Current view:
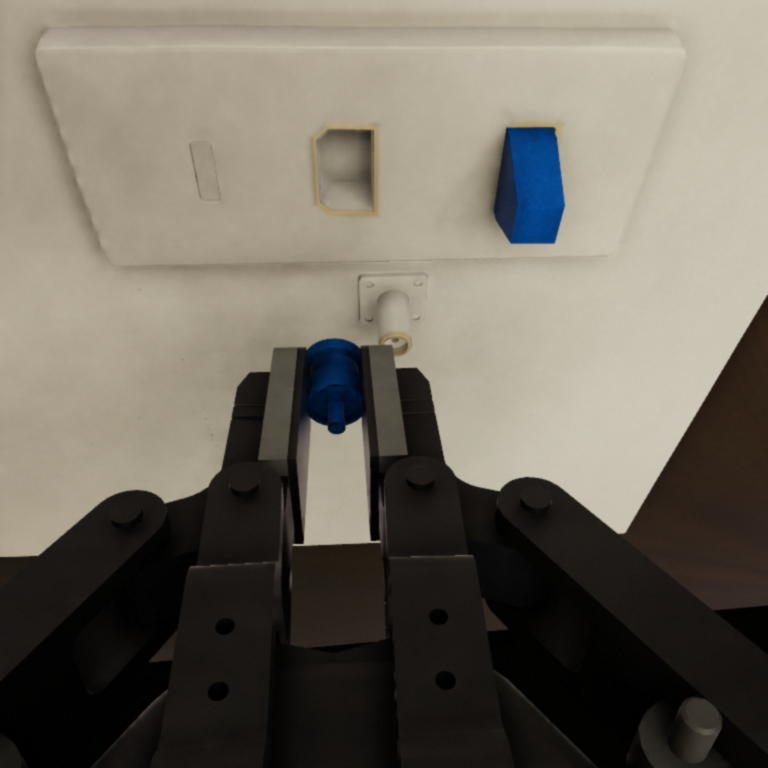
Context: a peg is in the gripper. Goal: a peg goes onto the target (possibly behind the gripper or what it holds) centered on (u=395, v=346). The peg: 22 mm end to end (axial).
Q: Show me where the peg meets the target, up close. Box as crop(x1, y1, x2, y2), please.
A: crop(190, 230, 440, 480)
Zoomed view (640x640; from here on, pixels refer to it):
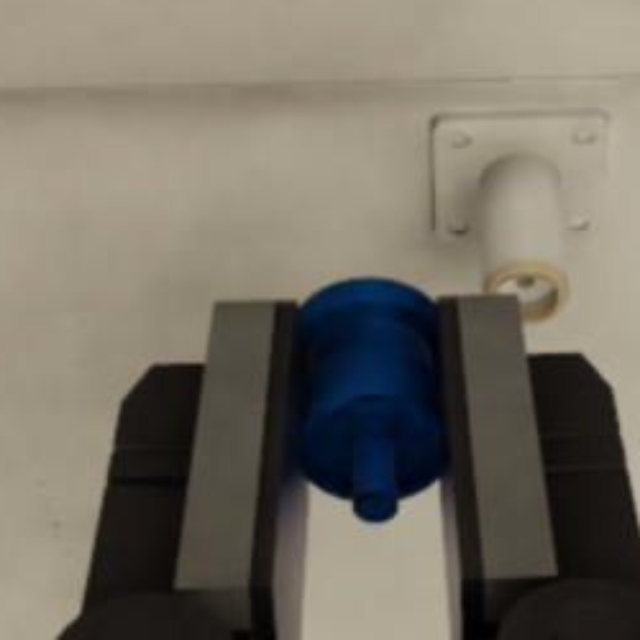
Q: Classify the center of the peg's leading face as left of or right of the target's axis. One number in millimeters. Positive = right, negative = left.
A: -15
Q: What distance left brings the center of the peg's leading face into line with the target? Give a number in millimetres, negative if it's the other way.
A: -15
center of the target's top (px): [526, 298]
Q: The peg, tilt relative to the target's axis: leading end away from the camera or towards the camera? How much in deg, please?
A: 9.2° away
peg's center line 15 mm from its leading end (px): [371, 451]
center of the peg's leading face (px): [369, 333]
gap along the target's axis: 10 mm
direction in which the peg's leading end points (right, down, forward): [-0.06, -0.68, 0.73]
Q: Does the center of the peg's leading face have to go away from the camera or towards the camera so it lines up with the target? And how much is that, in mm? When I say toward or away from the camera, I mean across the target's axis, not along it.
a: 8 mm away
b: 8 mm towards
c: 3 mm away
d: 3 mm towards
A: a
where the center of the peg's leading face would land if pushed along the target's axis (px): [367, 249]
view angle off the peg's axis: 40.7°
